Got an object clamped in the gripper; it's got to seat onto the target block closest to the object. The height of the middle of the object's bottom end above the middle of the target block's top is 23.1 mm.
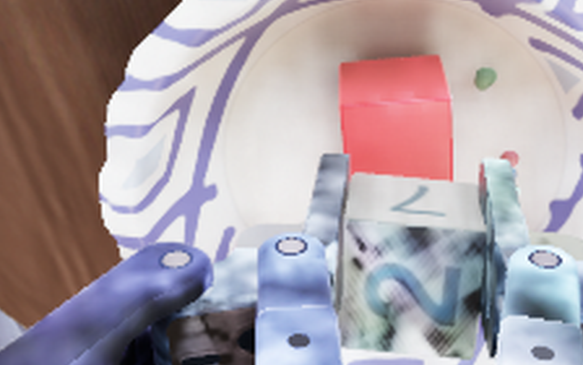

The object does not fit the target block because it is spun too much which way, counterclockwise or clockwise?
clockwise
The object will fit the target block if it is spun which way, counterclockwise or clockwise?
counterclockwise
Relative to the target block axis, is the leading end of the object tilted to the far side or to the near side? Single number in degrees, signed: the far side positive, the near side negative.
11
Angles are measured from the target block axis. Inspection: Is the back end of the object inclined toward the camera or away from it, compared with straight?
The back end is inclined 11° toward the camera.
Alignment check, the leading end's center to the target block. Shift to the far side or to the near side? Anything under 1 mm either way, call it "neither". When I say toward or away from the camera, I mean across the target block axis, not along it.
far side
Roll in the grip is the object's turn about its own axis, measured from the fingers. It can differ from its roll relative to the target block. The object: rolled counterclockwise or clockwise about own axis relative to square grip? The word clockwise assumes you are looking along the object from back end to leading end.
clockwise
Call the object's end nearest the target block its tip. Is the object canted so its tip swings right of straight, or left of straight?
Right
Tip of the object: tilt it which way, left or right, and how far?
3° to the left
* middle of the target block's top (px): (401,204)
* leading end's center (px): (410,236)
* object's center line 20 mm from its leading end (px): (410,272)
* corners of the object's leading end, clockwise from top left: (352,170), (482,182), (465,298), (343,287)
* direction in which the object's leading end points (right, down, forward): [0.03, -0.39, 0.92]
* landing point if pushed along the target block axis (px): (404,187)
